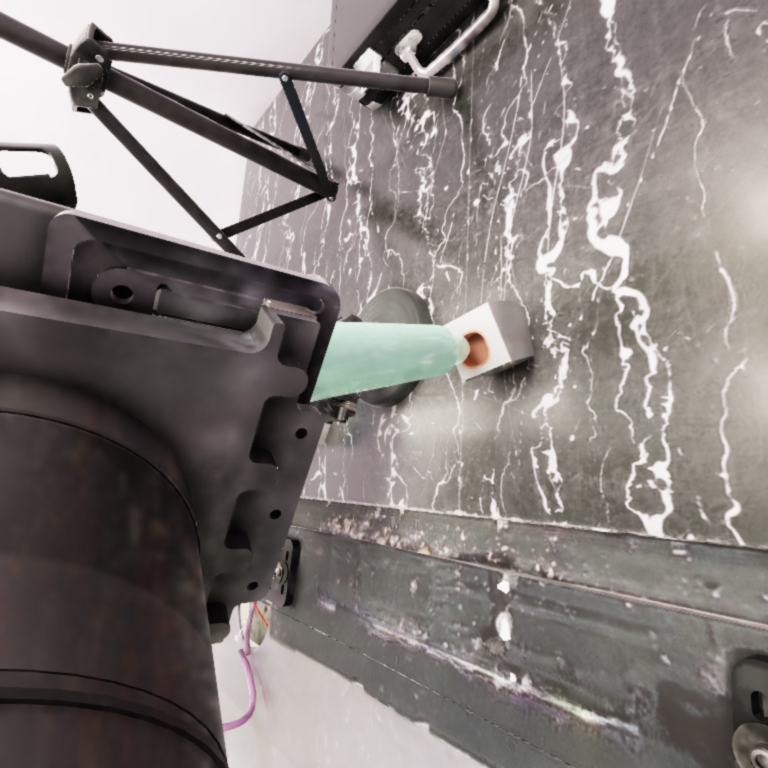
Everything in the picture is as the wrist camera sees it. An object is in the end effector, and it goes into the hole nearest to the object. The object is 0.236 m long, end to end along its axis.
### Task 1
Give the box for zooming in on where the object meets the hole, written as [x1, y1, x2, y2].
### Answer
[380, 280, 510, 410]
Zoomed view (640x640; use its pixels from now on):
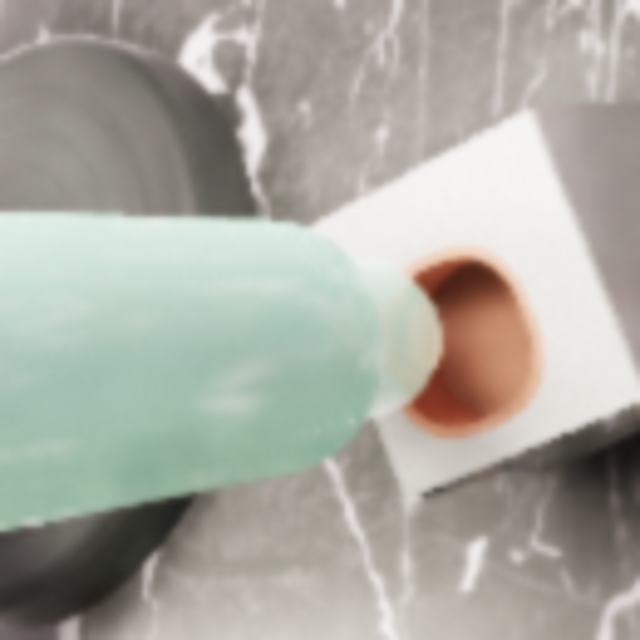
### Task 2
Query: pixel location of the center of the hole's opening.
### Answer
[456, 342]
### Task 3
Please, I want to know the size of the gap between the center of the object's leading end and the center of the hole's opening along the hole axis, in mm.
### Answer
2.8
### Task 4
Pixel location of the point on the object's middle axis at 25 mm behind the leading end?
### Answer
[309, 345]
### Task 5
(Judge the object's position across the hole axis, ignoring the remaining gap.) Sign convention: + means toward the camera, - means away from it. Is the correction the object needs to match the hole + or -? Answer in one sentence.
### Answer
The correction is +.
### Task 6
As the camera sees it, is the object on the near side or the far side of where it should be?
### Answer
the far side
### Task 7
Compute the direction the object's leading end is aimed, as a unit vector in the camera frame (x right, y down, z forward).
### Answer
[0.55, -0.10, 0.83]
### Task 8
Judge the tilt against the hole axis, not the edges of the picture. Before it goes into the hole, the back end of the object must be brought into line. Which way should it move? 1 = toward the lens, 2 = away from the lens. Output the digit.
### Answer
2
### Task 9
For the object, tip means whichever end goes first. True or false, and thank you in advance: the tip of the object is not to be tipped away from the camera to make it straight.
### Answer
True
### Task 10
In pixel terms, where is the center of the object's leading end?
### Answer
[390, 338]
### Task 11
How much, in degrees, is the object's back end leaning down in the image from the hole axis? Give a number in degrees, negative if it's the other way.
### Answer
-3
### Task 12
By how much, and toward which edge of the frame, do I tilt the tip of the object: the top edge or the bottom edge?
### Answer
3° toward the top edge
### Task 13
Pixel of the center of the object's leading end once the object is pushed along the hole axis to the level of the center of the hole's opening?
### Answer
[400, 336]
